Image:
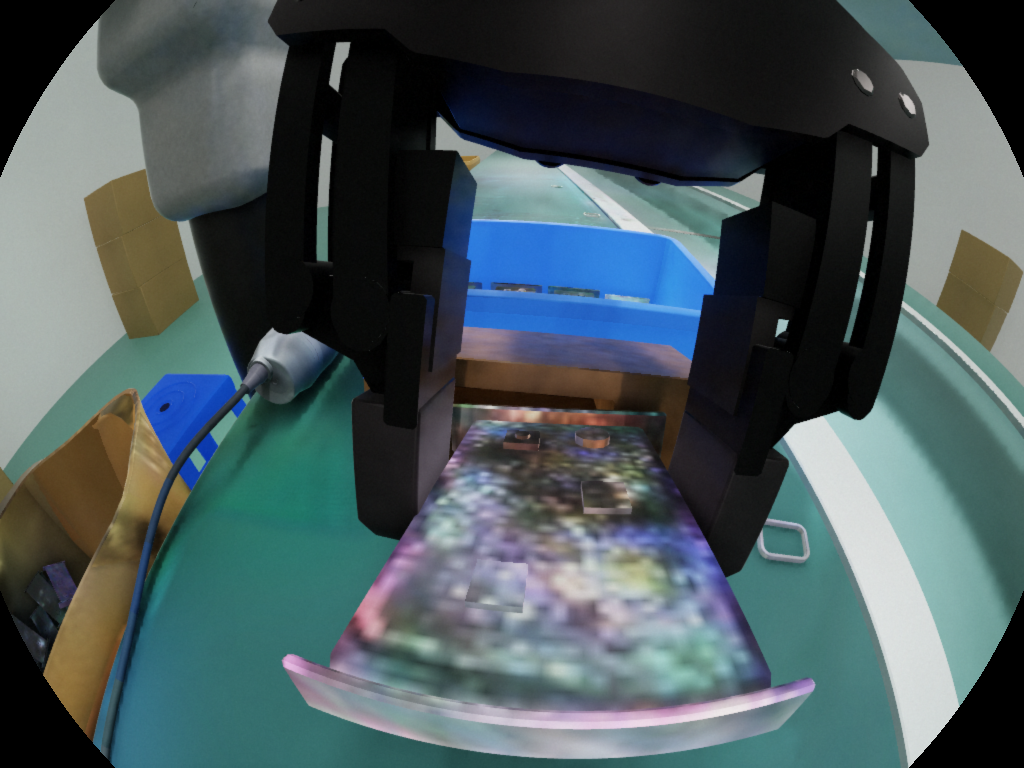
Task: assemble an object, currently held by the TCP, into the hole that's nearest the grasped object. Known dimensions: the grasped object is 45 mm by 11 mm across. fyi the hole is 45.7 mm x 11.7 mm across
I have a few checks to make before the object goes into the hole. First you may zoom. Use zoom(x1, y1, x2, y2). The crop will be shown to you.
zoom(350, 288, 830, 768)
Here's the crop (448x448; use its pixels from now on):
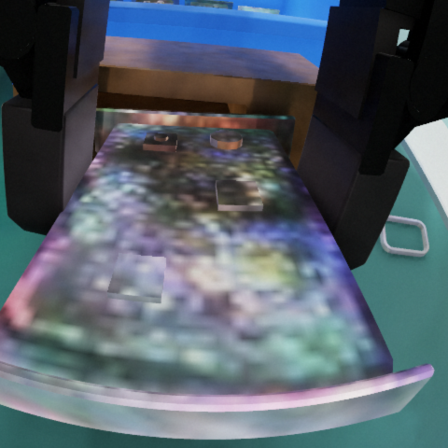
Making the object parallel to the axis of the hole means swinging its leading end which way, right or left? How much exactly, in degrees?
1° left
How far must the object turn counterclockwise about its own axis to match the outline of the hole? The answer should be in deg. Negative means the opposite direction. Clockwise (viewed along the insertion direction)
-3
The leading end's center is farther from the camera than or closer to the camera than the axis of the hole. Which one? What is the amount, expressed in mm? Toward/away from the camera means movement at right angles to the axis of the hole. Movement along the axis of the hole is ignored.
0 mm
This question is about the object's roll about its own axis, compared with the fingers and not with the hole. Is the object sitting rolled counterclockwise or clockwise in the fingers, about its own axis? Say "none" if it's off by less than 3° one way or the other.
counterclockwise
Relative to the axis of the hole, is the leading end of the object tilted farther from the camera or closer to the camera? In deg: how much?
4° farther
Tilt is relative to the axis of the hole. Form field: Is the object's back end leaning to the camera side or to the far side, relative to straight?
The back end leans 4° to the camera side.
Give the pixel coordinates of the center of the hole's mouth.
(148, 119)
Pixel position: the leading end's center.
(194, 134)
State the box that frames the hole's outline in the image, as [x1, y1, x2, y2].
[56, 87, 247, 149]
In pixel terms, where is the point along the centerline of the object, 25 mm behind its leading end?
(194, 189)
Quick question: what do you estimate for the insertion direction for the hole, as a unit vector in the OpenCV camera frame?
[0.10, -0.30, 0.95]
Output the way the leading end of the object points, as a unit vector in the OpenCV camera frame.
[0.11, -0.23, 0.97]
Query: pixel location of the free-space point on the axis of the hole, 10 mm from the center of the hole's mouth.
(143, 137)
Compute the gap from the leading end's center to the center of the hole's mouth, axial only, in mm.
5
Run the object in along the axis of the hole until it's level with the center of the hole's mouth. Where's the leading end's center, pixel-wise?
(193, 125)
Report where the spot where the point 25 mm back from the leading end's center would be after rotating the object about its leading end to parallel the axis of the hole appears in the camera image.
(195, 199)
